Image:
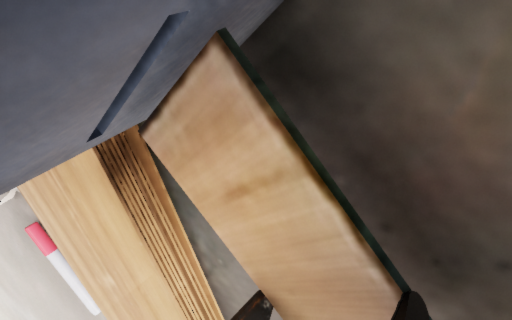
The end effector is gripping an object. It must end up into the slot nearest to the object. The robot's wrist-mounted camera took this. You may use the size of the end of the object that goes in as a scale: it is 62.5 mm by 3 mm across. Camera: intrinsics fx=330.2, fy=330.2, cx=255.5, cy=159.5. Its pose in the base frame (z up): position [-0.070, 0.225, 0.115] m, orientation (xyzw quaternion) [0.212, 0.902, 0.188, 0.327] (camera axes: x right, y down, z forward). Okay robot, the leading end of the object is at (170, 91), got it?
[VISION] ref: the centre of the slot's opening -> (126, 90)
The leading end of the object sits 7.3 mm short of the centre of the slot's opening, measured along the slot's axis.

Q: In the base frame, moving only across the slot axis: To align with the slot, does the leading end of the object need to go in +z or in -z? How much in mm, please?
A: 7.7 mm +z
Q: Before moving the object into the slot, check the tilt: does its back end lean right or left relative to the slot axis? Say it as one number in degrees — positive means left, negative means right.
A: 1
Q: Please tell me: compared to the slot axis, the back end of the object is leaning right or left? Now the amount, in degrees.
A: 1° left
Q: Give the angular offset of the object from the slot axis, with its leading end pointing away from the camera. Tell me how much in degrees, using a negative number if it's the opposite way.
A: -1
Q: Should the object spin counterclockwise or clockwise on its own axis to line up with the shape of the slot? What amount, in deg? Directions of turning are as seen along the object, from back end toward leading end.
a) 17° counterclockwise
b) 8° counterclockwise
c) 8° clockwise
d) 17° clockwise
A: c
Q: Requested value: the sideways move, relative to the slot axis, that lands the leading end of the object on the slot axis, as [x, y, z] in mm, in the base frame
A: [6.3, 0.9, 7.7]
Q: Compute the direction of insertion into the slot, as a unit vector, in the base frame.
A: [0.14, -0.99, 0.00]
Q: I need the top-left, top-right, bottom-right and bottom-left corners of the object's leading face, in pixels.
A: (215, 30), (224, 26), (144, 127), (137, 131)
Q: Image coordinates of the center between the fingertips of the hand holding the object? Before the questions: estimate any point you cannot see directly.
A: (328, 288)
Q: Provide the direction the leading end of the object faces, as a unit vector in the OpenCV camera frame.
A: [-0.58, -0.80, -0.12]
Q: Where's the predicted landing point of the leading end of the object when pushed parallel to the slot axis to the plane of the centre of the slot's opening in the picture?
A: (155, 70)
